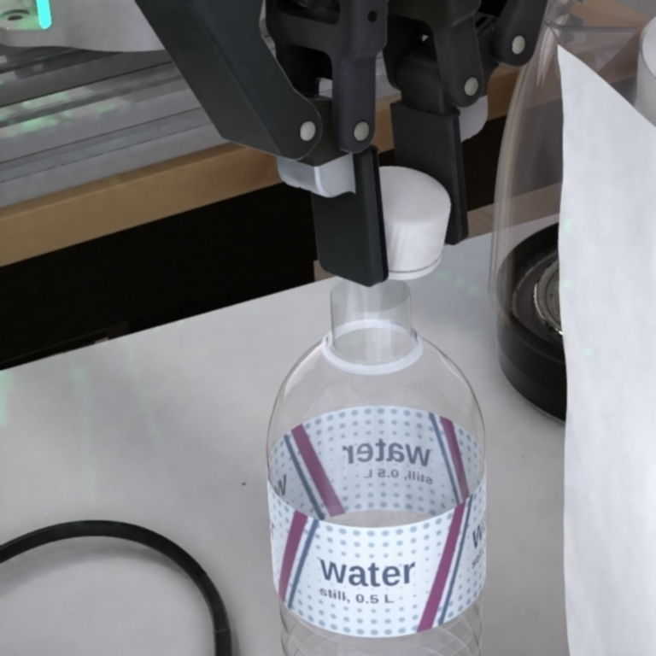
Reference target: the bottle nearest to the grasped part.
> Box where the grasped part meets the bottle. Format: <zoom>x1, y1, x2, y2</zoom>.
<zoom>310, 120, 510, 320</zoom>
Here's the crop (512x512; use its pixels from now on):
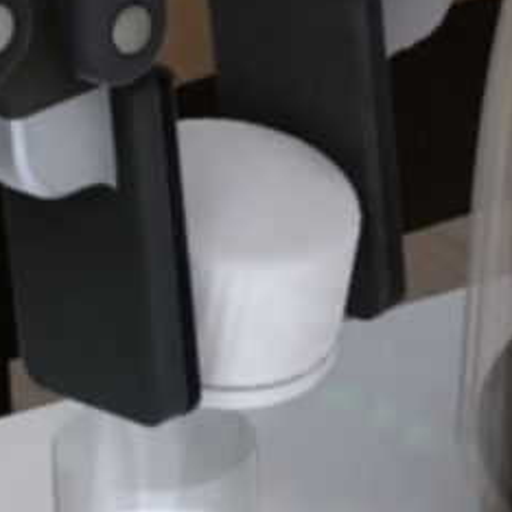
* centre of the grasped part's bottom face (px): x=207, y=327
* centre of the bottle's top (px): x=153, y=440
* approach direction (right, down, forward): [0.04, 0.87, 0.50]
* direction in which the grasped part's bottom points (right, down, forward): [-0.13, 0.76, 0.63]
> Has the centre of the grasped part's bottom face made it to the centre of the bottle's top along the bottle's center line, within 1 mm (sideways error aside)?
no
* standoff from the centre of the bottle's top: 15.1 mm
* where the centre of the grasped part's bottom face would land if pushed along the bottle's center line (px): x=210, y=451
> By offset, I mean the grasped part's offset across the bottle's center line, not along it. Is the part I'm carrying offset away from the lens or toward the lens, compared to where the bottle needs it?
It's offset toward the lens.
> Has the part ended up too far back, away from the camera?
No
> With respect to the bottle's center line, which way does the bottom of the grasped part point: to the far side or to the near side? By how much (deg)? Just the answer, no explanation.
far side, 10°
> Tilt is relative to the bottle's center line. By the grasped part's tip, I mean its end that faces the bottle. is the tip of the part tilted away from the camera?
yes
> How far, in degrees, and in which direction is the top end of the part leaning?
10° to the right
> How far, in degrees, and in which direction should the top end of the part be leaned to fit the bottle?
10° to the left
